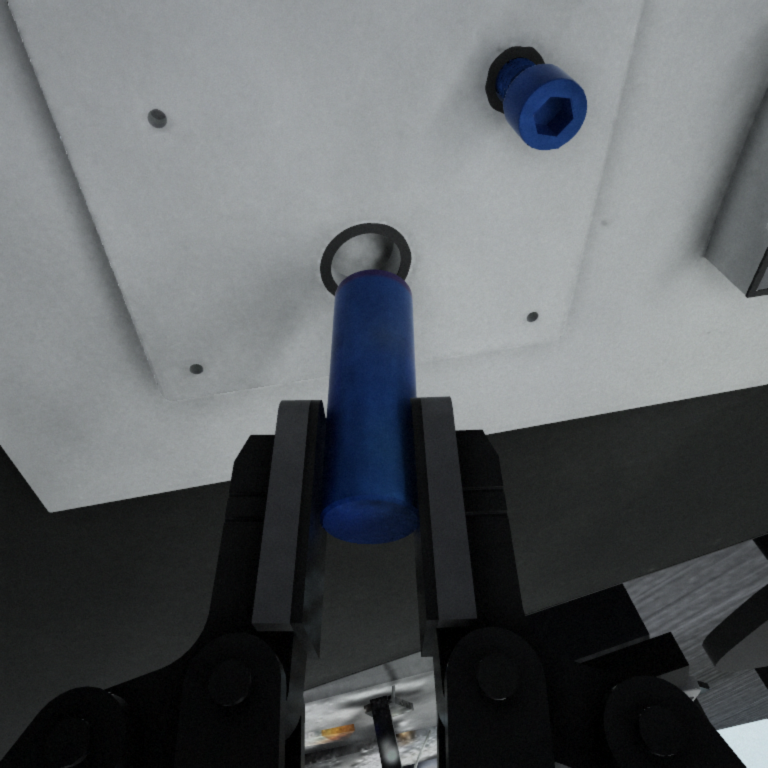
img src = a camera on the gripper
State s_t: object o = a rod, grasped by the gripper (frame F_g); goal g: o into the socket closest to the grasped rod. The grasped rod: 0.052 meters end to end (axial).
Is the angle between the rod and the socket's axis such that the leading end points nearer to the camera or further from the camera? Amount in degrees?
3° nearer
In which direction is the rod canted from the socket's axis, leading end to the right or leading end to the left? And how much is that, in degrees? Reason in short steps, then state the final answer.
Leading end at (373, 297)
50 mm back along its center line: (371, 514)
If it were straight, that would be at (438, 489)
The difference has a component of 71.9 px to the left
At about 6.48 px/mm, that's 71.9 / 6.48 = 11.1 mm
Its rear end leans asin(11.1 / 50) = 13° that way, so its leading end points to the right
So: 13° right
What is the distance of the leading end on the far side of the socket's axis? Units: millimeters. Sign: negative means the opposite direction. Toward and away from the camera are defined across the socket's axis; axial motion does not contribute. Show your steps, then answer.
Leading end at (373, 297), socket at (366, 266)
Gap along the axis ≈ 18.2 mm
Pushed straight in, it lands at (358, 251)
Its miss has a component of 16.6 px nearer to the camera
Scale that way ≈ 3.65 px/mm
Offset = 16.6 / 3.65 = 4.5 mm
So: -4.5
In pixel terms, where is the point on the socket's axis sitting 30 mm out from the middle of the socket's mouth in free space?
(394, 347)
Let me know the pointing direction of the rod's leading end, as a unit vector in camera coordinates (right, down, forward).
[0.00, -0.77, 0.64]
